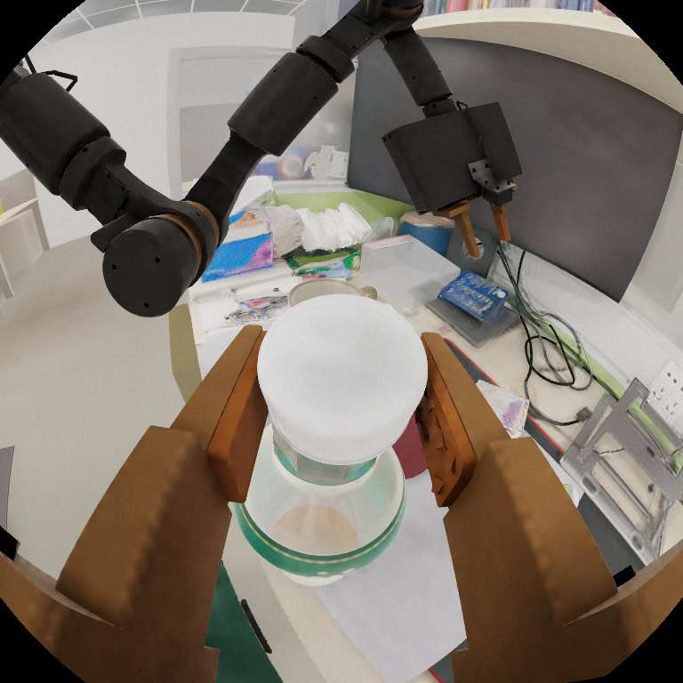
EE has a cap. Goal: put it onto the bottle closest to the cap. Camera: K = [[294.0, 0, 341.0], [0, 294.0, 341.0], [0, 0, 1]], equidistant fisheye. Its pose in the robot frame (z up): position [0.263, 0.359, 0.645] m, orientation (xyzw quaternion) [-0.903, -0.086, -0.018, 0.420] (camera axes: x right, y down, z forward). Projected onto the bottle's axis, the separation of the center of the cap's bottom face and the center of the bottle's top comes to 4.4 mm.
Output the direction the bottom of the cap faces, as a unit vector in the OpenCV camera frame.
[-0.04, 0.58, 0.82]
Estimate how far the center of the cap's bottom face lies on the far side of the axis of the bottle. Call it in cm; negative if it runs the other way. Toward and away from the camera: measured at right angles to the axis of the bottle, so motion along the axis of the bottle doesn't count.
0.24
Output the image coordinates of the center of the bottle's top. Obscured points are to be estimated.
(329, 414)
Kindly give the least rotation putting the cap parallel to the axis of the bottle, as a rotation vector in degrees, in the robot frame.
[-15, 2, 0]
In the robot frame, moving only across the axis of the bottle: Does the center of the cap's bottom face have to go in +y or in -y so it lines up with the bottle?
-y
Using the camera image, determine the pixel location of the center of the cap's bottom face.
(340, 394)
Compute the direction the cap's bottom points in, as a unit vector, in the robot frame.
[0.03, 0.25, -0.97]
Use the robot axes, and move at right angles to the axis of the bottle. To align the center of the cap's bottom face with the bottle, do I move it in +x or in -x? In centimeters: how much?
0.16 cm -x
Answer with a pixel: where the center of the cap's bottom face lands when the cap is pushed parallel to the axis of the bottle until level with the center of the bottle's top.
(338, 407)
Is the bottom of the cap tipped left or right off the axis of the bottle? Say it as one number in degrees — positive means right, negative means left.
2
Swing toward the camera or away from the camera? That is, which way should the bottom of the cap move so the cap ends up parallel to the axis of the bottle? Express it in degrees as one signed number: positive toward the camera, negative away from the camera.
15
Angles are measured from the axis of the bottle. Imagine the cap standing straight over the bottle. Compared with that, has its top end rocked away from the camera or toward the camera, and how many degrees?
Toward the camera, 15 degrees.
